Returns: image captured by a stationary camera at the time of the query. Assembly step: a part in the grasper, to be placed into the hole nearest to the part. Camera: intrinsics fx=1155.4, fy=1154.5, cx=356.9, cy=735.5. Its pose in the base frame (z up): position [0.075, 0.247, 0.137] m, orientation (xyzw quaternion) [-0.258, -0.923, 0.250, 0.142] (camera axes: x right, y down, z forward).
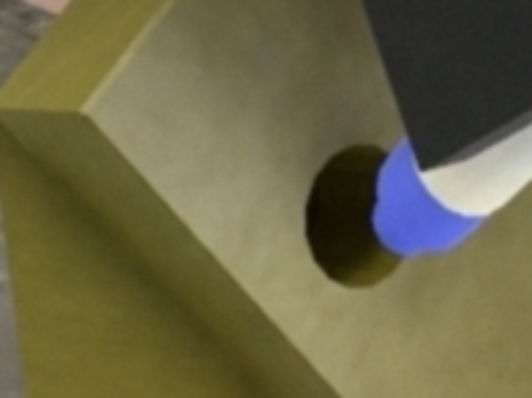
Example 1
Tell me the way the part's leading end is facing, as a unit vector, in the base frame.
[0.00, -0.53, -0.85]
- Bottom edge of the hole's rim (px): (352, 289)
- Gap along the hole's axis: 7.4 mm
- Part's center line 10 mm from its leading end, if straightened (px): (460, 233)
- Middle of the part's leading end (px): (401, 224)
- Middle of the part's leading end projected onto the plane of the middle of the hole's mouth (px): (361, 217)
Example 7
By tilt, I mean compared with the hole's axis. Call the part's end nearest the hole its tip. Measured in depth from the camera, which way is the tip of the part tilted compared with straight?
Away from the camera
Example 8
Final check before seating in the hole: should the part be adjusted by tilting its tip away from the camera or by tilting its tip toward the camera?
It should be adjusted by tilting its tip 11° toward the camera.
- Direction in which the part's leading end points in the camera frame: [-0.41, 0.06, 0.91]
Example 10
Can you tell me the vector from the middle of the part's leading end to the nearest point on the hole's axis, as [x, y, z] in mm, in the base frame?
[0.0, 0.0, 0.0]
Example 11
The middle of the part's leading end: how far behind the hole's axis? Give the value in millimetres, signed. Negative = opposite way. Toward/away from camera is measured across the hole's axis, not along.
0.0
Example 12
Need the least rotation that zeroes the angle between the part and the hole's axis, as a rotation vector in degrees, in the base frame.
[-30, 0, 0]
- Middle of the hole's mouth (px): (361, 218)
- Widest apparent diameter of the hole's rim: 146 px
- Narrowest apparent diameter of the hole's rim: 110 px
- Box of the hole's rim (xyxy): [305, 144, 415, 288]
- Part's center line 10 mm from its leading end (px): (447, 175)
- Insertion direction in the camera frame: [-0.55, -0.41, 0.73]
